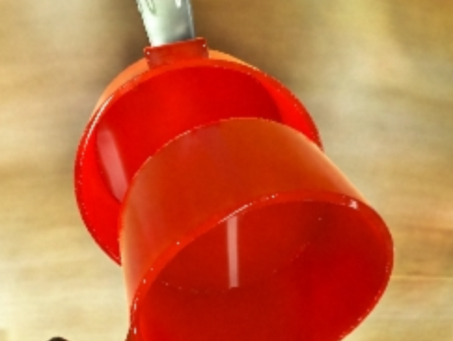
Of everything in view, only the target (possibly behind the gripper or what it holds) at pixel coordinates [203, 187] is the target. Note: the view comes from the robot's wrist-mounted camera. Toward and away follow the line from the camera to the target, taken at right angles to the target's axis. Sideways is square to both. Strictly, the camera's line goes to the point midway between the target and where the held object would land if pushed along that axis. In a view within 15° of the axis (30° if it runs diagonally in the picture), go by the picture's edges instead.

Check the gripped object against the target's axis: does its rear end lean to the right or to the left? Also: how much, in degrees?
Right, 4°

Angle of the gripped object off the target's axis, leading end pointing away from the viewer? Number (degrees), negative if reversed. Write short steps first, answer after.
If it were straight, the gripped object would be seen about 30° from end-on
It's seen about 43° from end-on
Its rear end leans 43 - 30 = 13° away from the viewer, so its leading end points toward the viewer
=> -13

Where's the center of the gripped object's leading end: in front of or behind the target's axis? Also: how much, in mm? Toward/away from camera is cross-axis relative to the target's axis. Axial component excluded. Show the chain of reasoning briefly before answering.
Leading end at [228, 215], target at [203, 187]
Gap along the axis ≈ 11.0 mm
Pushed straight in, it lands at [222, 197]
Its miss has a component of 15.7 px away from the viewer
Scale that way ≈ 3.15 px/mm
Offset = 15.7 / 3.15 = 5.0 mm
=> Behind, 5.0 mm

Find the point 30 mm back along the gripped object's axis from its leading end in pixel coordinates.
[267, 300]

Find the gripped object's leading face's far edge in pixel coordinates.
[247, 283]

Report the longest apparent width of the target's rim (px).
239 px

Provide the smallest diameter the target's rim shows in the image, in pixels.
216 px

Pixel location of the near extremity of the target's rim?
[159, 73]

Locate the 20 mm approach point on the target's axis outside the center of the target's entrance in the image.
[214, 221]
